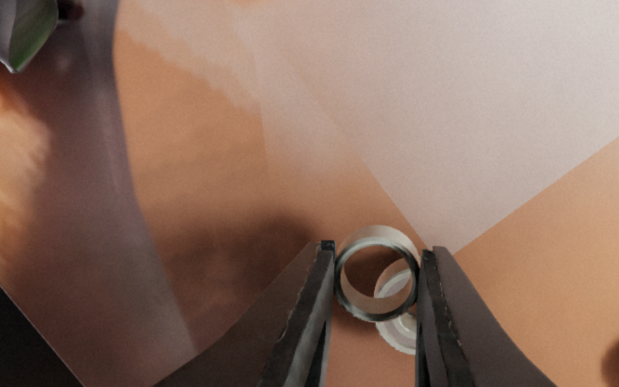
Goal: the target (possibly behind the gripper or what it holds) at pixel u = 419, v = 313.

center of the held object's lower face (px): [377, 264]
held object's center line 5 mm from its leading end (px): [376, 276]
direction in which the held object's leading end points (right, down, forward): [0.04, -0.12, 0.99]
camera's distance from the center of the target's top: 12.3 cm
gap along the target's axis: 9 mm
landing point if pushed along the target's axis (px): [378, 245]
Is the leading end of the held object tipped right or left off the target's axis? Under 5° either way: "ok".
ok
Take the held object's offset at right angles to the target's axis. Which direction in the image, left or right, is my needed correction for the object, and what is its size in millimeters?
Right, 9 mm
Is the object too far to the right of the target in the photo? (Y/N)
N
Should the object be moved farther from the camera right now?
Yes
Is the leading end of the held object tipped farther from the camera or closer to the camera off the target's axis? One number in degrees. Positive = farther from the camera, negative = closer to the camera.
0
